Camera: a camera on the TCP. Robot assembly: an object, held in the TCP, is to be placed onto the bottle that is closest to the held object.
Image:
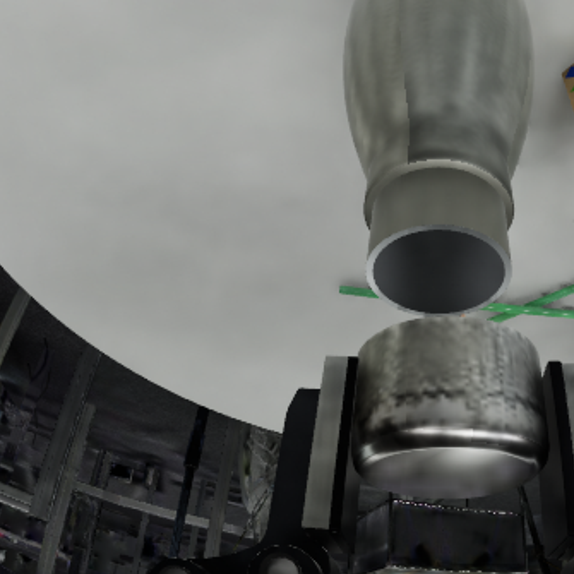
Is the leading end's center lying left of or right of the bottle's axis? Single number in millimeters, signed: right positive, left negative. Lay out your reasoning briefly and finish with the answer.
Leading end at [447, 362], bottle at [438, 275]
Gap along the axis ≈ 15.5 mm
Pushed straight on, it lands at [447, 304]
Its miss has a component of 7.9 px right
Scale that way ≈ 4.43 px/mm
Offset = 7.9 / 4.43 = 1.8 mm
=> 1.8
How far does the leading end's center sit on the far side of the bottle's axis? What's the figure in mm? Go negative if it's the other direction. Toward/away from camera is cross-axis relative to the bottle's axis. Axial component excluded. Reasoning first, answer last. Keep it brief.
Leading end at [447, 362], bottle at [438, 275]
Gap along the axis ≈ 15.5 mm
Pushed straight on, it lands at [447, 304]
Its miss has a component of 29.0 px away from the camera
Scale that way ≈ 2.69 px/mm
Offset = 29.0 / 2.69 = 10.8 mm
=> 10.8
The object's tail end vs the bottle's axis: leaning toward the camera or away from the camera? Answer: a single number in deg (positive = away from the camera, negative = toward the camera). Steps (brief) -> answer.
If it were straight, the object would be seen about 60° from end-on
It's seen about 59° from end-on
Its tail end leans 60 - 59 = 1° toward the camera, so its leading end points away from the camera
=> -1
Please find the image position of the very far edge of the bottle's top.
[439, 318]
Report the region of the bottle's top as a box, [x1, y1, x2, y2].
[366, 224, 511, 317]
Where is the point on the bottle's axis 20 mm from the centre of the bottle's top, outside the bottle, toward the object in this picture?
[439, 354]
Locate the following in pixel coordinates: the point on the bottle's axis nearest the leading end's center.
[439, 335]
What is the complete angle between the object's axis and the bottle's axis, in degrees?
1°
